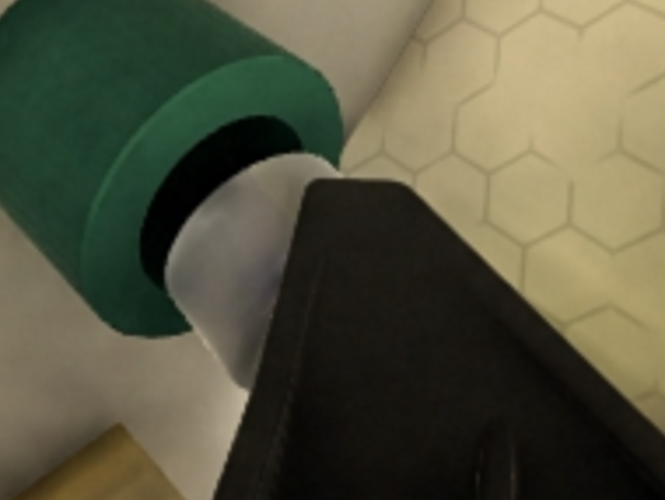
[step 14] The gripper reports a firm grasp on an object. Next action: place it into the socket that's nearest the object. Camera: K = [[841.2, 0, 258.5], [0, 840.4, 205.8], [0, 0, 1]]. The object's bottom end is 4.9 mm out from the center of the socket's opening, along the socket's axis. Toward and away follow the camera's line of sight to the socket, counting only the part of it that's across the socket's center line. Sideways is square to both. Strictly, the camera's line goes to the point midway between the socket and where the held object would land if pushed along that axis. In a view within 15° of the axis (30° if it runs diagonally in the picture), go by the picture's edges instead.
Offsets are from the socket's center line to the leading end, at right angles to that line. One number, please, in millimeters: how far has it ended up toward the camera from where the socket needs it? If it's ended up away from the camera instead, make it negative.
-2 mm
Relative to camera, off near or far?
Far
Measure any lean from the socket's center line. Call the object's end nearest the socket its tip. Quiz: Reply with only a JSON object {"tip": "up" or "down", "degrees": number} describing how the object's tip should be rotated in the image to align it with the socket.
{"tip": "down", "degrees": 8}
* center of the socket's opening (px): (226, 208)
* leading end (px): (253, 233)
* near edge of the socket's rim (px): (174, 164)
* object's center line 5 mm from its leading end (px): (273, 256)
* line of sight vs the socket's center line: 54 deg
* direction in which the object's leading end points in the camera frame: [-0.56, -0.63, 0.54]
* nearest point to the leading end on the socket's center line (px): (248, 226)
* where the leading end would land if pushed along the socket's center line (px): (231, 215)
